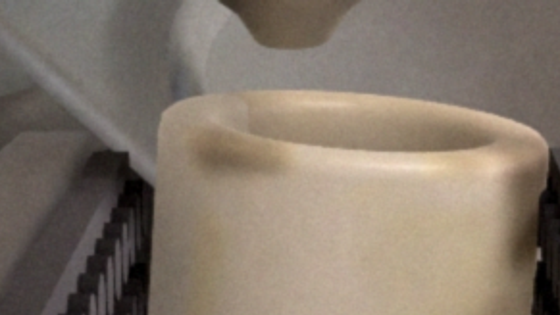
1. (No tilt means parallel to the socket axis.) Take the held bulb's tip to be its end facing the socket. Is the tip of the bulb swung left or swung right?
It's swung right.

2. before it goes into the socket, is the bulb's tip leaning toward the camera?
no

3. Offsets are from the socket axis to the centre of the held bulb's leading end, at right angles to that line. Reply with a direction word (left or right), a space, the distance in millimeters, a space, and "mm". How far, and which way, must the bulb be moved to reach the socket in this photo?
right 3.7 mm

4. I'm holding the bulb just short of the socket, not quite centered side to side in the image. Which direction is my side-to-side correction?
Rightward.

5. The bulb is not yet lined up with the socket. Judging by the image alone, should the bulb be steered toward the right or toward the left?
Toward the right

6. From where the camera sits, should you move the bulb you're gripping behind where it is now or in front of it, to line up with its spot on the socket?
Behind

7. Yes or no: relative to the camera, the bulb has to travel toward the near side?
No
